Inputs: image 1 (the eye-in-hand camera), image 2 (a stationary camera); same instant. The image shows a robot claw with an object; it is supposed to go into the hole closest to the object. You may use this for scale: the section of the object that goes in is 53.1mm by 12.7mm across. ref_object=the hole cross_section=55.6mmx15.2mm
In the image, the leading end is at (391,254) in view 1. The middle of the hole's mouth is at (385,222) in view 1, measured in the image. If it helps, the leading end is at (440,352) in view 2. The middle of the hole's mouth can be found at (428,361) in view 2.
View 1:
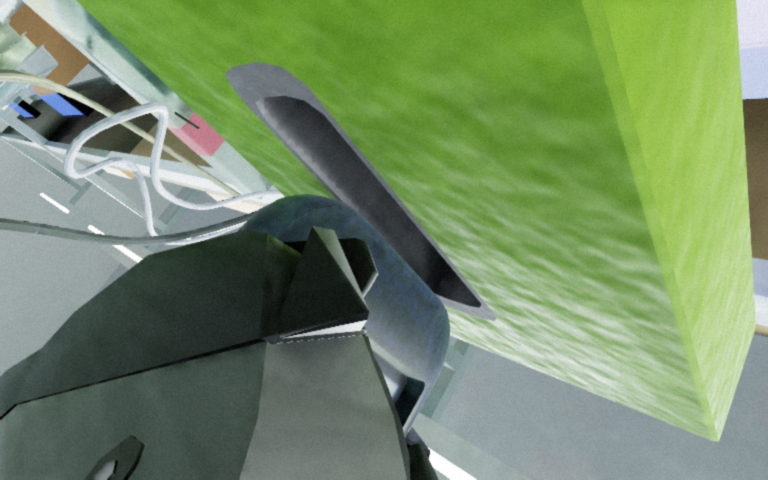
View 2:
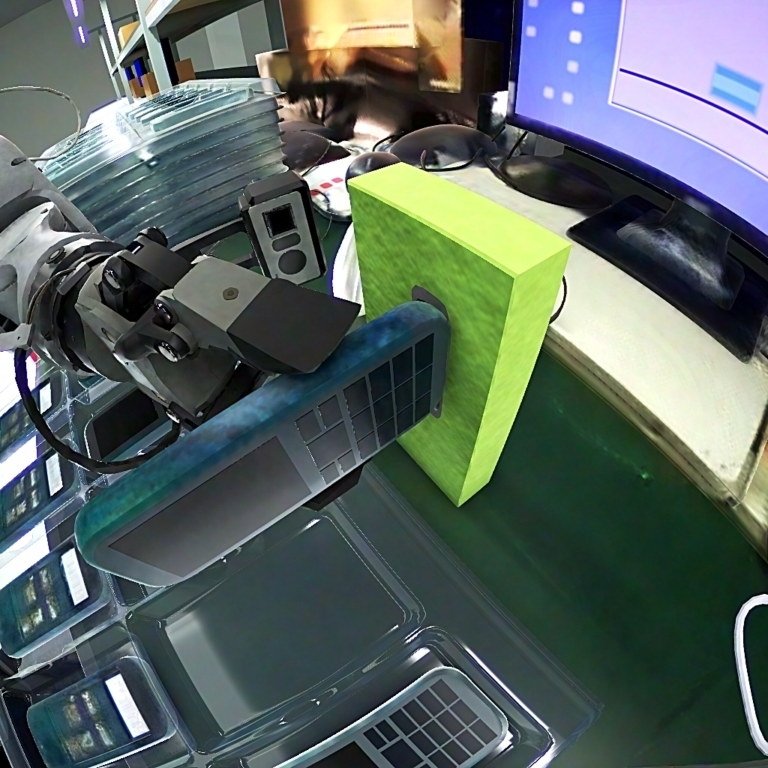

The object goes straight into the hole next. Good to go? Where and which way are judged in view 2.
Not yet. Move the object 13.0 mm farther from the camera. Then slide it straight in.
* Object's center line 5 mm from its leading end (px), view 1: (378,276)
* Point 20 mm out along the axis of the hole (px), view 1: (320,325)
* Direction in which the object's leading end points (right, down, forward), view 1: [0.52, -0.81, 0.29]
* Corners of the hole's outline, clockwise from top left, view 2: (414,293), (446,317), (438,414), (415,391)
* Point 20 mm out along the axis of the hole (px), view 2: (385,388)
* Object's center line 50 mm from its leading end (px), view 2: (316,433)
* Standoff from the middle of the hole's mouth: 0.7 mm
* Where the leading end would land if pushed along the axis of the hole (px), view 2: (441,351)
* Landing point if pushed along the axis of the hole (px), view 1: (393,251)

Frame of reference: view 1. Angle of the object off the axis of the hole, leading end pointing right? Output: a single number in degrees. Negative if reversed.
0

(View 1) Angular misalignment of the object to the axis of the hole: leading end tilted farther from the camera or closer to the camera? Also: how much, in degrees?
0 deg

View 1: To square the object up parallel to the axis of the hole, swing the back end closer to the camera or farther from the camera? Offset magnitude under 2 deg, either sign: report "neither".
neither

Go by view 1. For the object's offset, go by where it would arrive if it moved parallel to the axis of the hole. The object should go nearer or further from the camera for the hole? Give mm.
Nearer, 12.4 mm.
